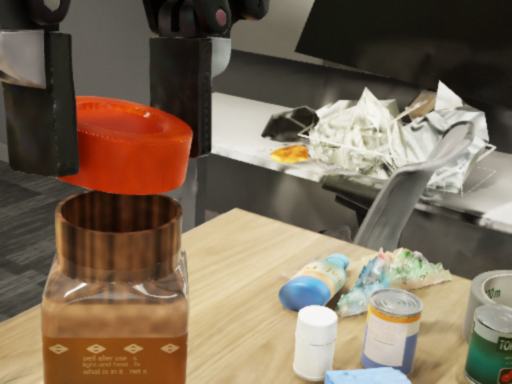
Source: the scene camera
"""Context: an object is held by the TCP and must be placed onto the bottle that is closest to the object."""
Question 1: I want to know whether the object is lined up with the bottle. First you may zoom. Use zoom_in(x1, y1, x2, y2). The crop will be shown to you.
zoom_in(0, 50, 240, 290)
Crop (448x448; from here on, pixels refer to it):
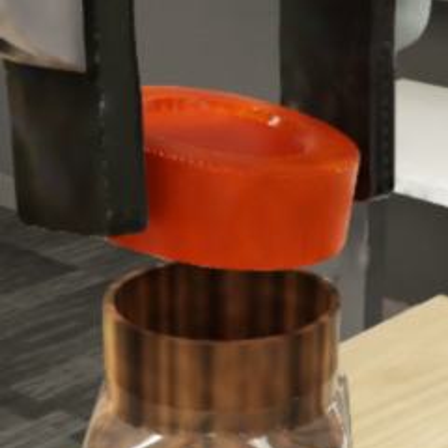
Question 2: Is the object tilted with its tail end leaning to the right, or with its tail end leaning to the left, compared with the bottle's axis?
right
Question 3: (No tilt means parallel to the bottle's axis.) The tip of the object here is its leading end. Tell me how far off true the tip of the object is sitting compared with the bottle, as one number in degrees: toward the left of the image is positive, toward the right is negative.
9°
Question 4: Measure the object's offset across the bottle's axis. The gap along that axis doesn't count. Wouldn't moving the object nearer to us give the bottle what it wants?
Yes
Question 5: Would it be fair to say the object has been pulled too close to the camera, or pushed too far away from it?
pushed
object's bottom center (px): [207, 216]
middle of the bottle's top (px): [222, 297]
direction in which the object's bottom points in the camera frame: [-0.22, 0.92, 0.33]
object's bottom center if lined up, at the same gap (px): [222, 225]
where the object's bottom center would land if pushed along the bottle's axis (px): [207, 287]
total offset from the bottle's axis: 5.1 mm
